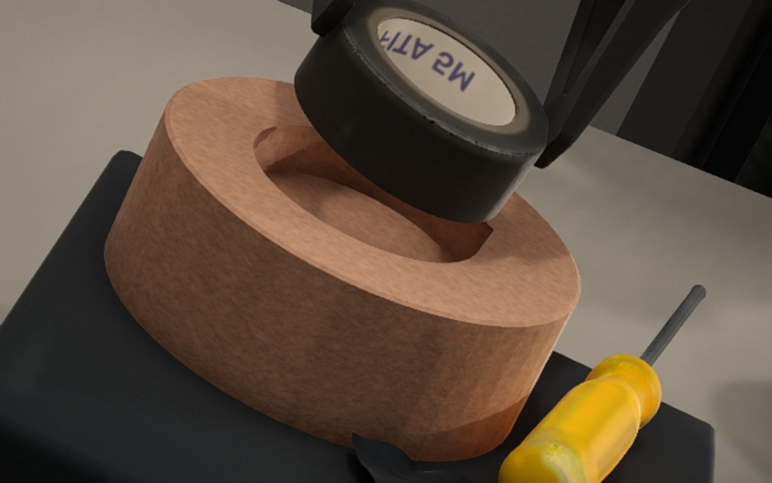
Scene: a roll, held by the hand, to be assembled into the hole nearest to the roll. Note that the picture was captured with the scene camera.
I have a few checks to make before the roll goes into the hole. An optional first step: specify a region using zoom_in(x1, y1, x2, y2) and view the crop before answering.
zoom_in(170, 0, 630, 460)
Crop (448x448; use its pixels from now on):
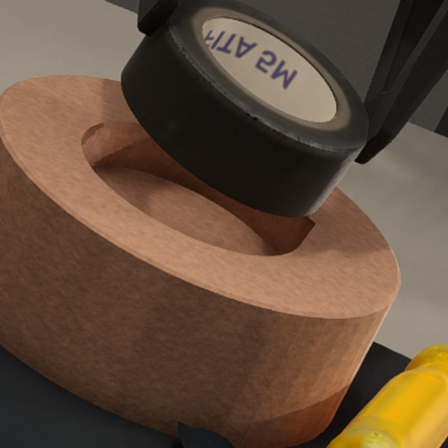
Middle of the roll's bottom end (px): (230, 138)
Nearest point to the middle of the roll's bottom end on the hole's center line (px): (225, 140)
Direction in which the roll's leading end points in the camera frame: [-0.53, 0.74, 0.42]
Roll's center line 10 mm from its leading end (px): (257, 100)

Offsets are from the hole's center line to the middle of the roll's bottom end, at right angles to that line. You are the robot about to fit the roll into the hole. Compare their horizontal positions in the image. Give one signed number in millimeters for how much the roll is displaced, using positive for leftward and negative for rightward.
-0.8 mm
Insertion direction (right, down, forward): [-0.41, 0.83, 0.38]

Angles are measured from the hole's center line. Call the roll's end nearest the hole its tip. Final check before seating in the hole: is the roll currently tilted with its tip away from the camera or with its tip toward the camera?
It is tilted with its tip 3° away from the camera.

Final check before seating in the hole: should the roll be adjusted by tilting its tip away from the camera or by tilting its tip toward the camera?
It should be adjusted by tilting its tip 3° toward the camera.

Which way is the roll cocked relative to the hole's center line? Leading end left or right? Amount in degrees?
Left, 9 deg

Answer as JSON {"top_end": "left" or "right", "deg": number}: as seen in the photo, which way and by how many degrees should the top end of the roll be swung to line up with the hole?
{"top_end": "left", "deg": 9}
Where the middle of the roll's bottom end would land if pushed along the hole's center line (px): (207, 186)

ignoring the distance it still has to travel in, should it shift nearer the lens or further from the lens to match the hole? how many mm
nearer the lens, 2.8 mm

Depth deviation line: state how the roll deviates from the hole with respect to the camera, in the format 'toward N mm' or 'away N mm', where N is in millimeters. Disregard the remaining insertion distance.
away 2.8 mm
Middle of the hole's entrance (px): (201, 189)
